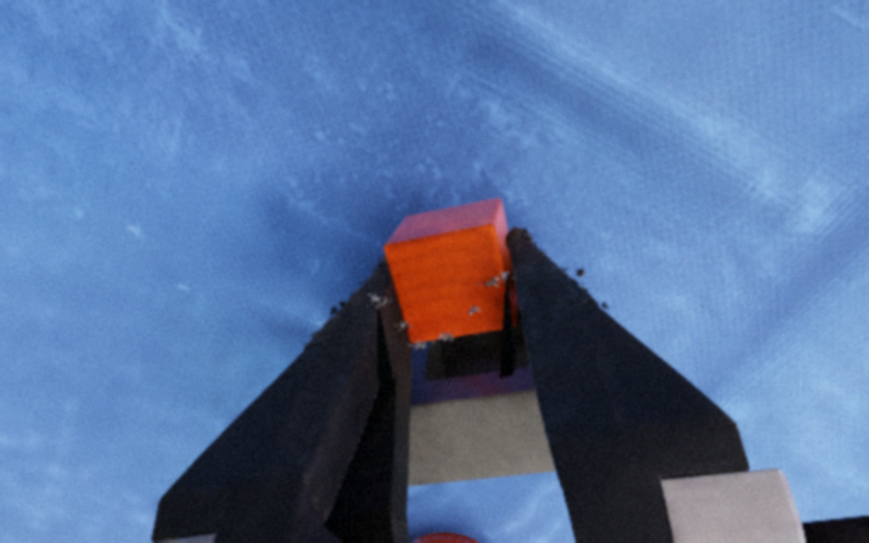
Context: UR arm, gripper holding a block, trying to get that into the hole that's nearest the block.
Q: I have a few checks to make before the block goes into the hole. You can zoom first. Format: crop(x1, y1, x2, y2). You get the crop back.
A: crop(350, 210, 660, 520)
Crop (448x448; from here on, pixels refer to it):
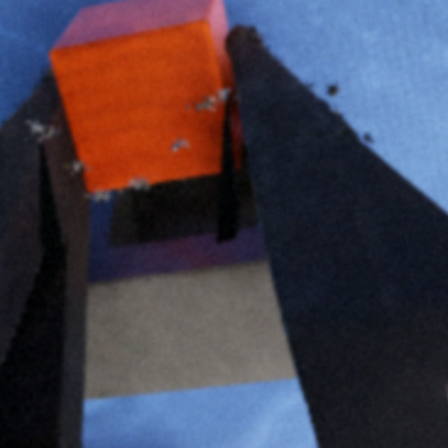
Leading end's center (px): [171, 151]
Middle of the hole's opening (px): [184, 189]
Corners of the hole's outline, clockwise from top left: [121, 156], [255, 134], [258, 227], [106, 248]
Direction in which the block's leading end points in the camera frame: [0.24, 0.92, 0.30]
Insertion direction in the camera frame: [0.26, 0.82, 0.51]
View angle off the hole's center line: 53°
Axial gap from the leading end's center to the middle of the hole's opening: 13.7 mm
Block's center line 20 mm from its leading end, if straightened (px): [142, 52]
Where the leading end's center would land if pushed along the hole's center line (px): [189, 212]
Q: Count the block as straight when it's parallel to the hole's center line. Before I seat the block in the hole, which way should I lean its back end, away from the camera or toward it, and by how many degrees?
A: Toward the camera, by 13 degrees.
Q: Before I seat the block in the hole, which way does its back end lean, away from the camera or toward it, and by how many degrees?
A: Away from the camera, by 13 degrees.
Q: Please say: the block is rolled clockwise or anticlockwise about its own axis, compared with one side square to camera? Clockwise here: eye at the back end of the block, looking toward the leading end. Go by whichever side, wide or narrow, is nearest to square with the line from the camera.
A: Clockwise
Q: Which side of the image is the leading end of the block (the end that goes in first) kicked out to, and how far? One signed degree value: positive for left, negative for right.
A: 2°
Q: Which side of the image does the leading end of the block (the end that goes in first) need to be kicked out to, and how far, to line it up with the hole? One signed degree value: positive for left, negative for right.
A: -2°
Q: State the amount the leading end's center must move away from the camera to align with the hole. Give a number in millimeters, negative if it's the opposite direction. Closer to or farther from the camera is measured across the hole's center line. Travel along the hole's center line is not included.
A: 7.0
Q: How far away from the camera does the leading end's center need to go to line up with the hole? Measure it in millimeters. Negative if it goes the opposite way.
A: 7.0
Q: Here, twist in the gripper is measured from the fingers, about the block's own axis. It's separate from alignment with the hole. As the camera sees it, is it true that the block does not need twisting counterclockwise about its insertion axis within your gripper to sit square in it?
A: No
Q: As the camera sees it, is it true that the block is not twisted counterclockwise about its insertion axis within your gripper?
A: Yes
